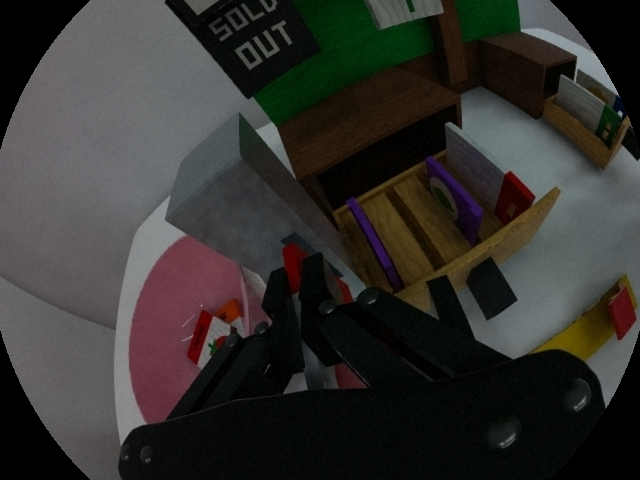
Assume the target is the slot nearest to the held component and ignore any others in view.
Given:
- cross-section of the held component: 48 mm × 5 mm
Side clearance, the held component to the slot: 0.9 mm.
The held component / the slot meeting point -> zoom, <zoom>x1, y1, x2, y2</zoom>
<zoom>180, 180, 410, 410</zoom>
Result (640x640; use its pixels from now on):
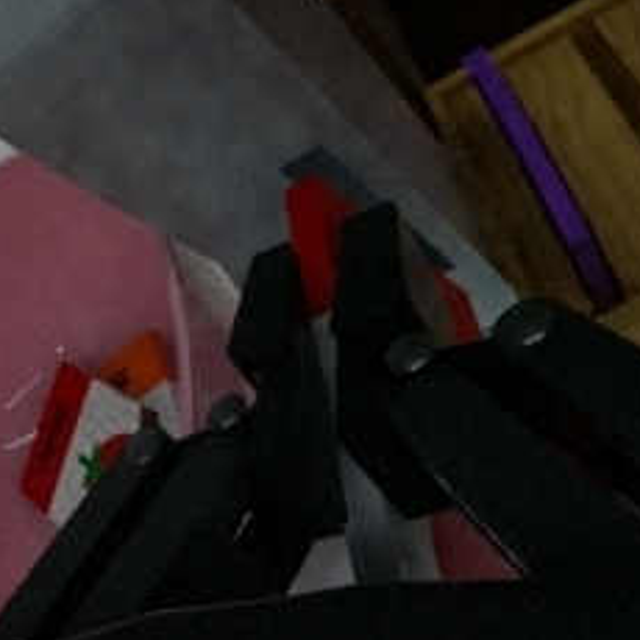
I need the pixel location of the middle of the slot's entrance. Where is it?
(384, 227)
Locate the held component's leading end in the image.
(392, 251)
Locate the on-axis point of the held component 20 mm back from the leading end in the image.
(424, 370)
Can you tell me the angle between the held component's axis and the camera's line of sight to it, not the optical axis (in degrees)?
59
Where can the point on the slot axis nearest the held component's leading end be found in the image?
(394, 255)
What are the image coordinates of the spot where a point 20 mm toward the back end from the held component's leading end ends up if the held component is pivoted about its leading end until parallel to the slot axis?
(434, 369)
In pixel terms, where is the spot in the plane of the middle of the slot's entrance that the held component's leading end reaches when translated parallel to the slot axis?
(382, 223)
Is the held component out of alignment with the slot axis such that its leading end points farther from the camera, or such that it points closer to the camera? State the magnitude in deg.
2 degrees farther
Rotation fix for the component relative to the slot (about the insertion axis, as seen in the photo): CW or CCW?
CW
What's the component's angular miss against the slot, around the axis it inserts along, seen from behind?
3 degrees counterclockwise
